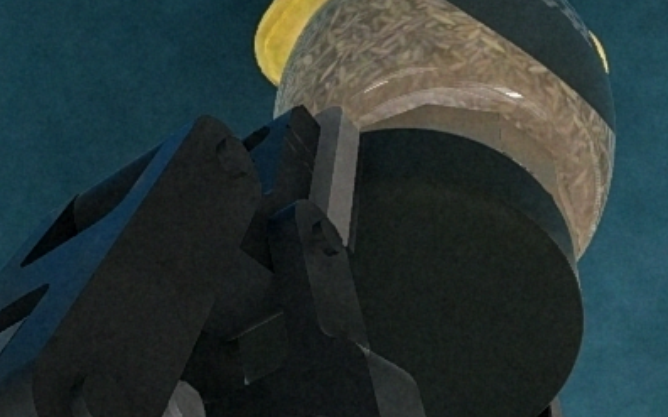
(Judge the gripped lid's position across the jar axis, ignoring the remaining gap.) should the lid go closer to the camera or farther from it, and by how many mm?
farther from the camera, 9 mm
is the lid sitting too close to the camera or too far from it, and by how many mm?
too close to the camera, 9 mm
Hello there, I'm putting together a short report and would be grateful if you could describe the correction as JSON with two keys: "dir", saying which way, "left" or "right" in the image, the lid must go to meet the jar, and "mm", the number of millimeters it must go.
{"dir": "right", "mm": 7}
